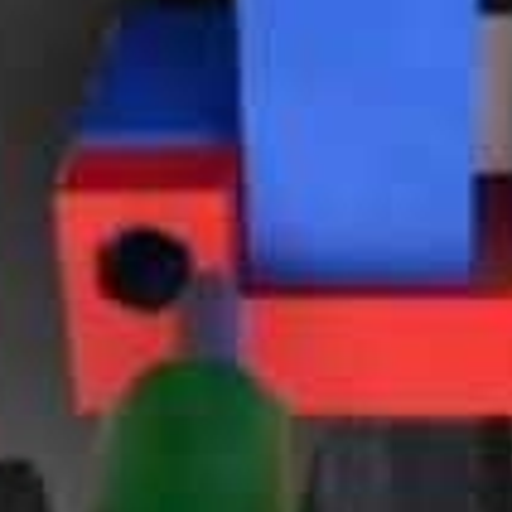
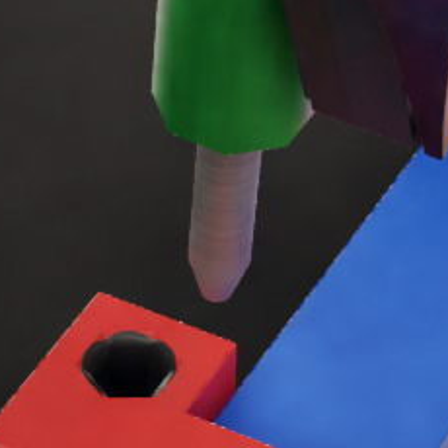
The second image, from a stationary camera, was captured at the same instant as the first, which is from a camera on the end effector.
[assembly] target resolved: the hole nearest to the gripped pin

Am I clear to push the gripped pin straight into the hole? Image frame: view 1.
Not yet. Tilt the gripped pin's tail end 3.3 degrees left, pivoting on its leading end. Shift the gripped pin 6 mm left and 6 mm farther from the camera. Then push it straight in.
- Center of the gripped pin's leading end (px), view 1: (211, 281)
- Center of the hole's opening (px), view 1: (144, 267)
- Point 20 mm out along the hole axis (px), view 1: (113, 380)
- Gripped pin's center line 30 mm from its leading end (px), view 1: (194, 476)
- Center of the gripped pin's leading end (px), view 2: (215, 293)
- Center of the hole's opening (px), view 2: (129, 363)
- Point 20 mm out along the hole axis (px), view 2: (128, 212)
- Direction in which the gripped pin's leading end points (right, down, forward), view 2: [-0.03, 0.76, 0.64]
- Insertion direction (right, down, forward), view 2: [0.02, 0.78, 0.62]
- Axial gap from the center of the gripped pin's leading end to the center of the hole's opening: 10 mm
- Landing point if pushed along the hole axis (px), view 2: (214, 365)
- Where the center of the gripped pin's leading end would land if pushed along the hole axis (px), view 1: (222, 230)
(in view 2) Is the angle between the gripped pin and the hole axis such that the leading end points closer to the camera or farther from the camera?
Farther
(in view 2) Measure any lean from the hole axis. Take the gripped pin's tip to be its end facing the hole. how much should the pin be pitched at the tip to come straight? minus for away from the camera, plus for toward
+1.8°
